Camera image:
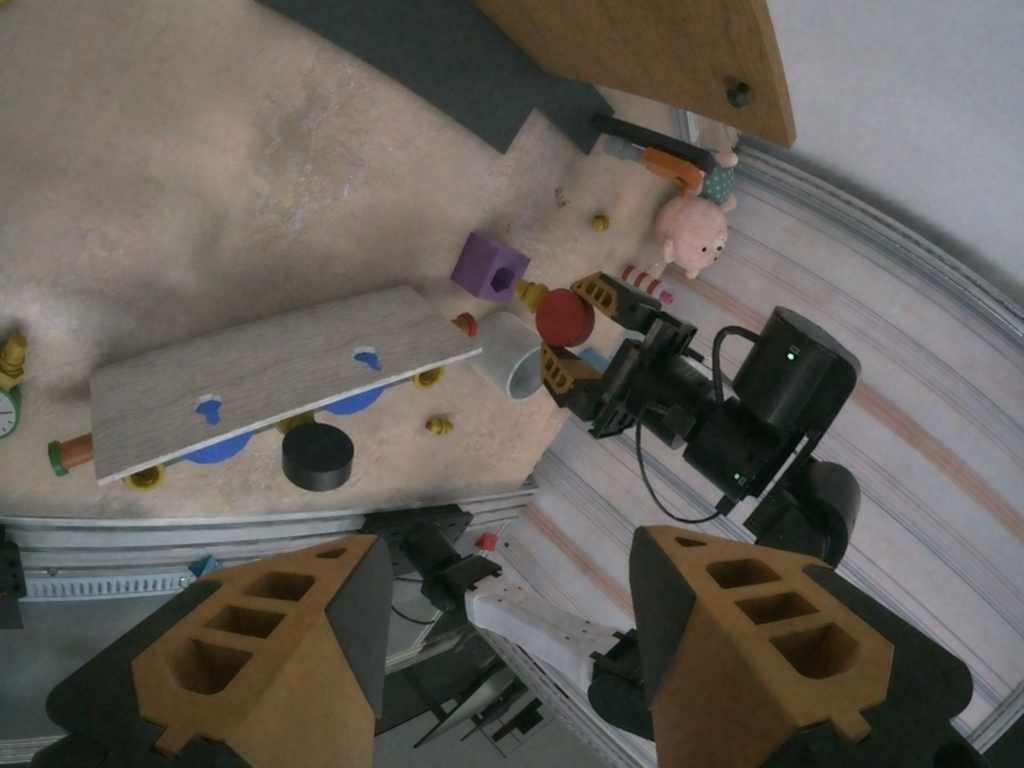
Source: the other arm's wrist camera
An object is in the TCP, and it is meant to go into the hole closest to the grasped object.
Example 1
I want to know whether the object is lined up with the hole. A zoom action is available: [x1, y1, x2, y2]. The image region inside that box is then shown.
[440, 200, 610, 370]
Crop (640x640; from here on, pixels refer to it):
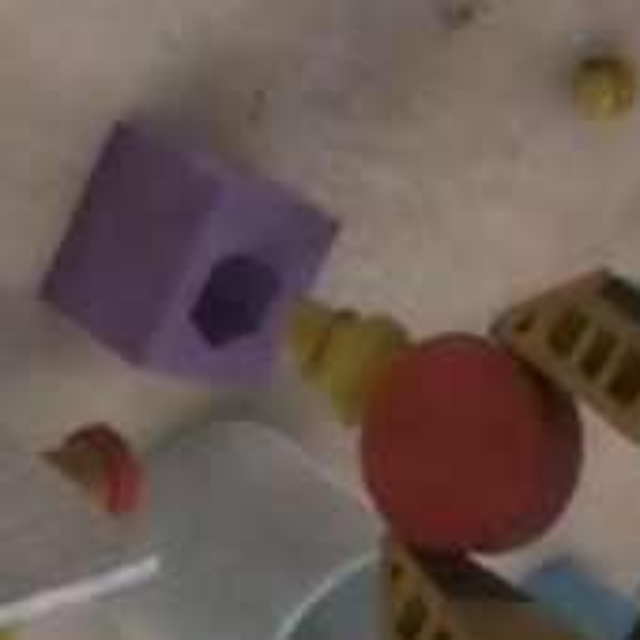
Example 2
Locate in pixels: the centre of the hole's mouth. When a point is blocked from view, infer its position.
(237, 297)
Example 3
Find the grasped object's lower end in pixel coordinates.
(295, 320)
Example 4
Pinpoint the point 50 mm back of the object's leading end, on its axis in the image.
(441, 423)
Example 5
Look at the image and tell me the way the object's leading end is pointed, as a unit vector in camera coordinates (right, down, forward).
[-0.64, -0.57, 0.51]
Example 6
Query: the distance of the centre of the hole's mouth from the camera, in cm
44.7 cm
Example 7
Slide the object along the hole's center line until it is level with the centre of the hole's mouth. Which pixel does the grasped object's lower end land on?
(242, 285)
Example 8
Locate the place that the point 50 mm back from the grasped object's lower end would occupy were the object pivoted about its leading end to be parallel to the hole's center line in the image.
(441, 420)
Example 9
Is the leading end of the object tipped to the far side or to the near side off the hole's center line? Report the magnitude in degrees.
near side, 1°
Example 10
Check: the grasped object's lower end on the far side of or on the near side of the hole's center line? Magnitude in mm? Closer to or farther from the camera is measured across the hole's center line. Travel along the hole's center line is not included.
near side, 1 mm
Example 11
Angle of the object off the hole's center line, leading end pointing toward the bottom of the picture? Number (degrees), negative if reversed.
-1
